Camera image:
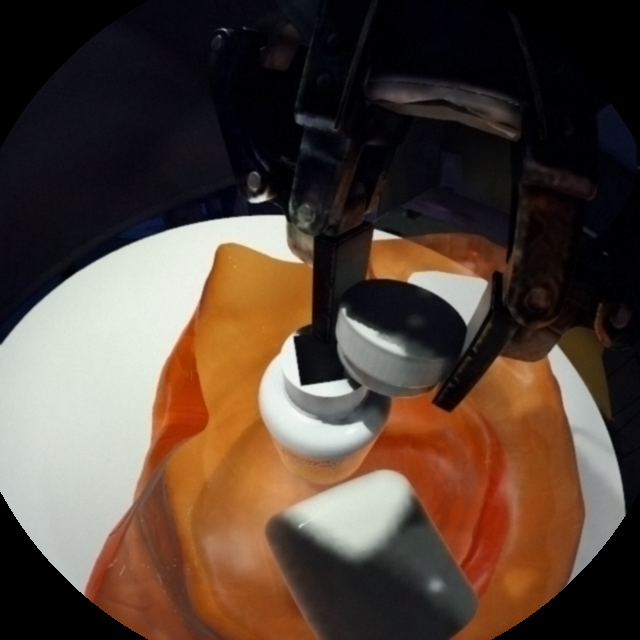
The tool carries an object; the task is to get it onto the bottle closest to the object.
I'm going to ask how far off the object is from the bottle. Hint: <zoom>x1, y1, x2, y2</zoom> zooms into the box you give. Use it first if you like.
<zoom>260, 210, 590, 540</zoom>
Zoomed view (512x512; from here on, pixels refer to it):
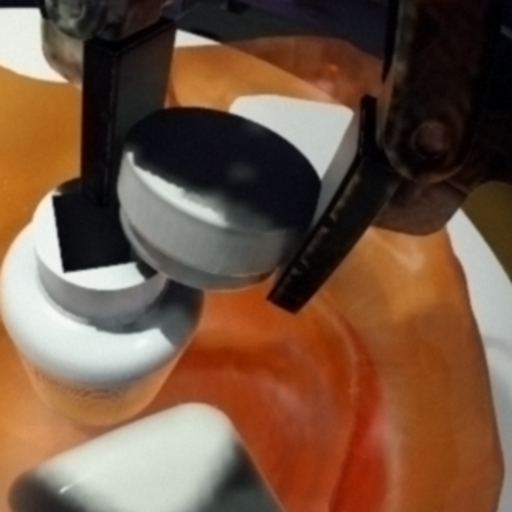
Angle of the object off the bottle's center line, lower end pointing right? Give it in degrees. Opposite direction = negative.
-3
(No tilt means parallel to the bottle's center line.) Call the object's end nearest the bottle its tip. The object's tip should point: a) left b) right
b
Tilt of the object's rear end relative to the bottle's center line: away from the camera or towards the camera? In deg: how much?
Away, 8°
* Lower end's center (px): [204, 221]
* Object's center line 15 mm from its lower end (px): [226, 163]
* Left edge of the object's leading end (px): [121, 201]
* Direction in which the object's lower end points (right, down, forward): [-0.10, 0.80, 0.59]
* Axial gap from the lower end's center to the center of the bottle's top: 4 mm
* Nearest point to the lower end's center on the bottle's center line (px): [105, 213]
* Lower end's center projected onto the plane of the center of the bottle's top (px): [200, 233]
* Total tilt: 9°
